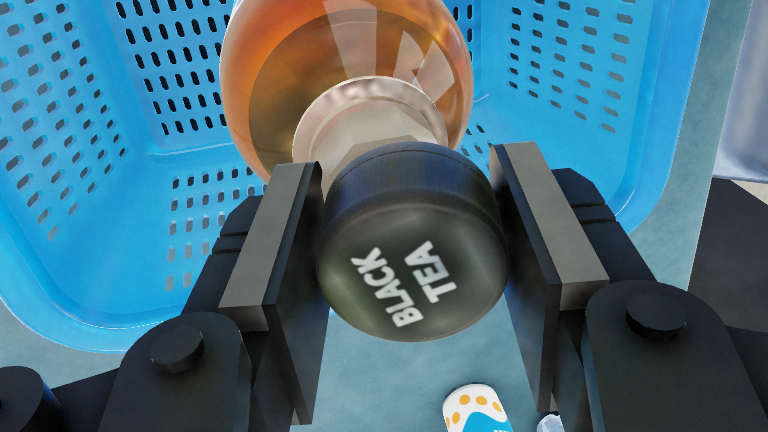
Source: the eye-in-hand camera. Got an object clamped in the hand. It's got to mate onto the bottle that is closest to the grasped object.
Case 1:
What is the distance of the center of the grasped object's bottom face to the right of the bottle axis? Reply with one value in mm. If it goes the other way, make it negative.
2.3
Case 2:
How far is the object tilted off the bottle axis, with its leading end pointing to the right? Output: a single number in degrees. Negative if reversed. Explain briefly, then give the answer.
Leading end at (410,218)
10 mm back along its center line: (411,253)
If it were straight, that would be at (424,252)
The difference has a component of 12.4 px to the left
At about 6.31 px/mm, that's 12.4 / 6.31 = 2.0 mm
Its tail end leans asin(2.0 / 10) = 12° that way, so its leading end points to the right
Final answer: 12
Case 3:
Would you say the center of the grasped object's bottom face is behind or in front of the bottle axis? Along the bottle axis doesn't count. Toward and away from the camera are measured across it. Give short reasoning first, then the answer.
Leading end at (410,218), bottle at (388,198)
Gap along the axis ≈ 3.8 mm
Pushed straight on, it lands at (405,206)
Its miss has a component of 14.2 px away from the viewer
Scale that way ≈ 4.66 px/mm
Offset = 14.2 / 4.66 = 3.0 mm
Final answer: Behind
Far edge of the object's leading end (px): (433,280)
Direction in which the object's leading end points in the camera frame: [0.02, -0.56, 0.83]
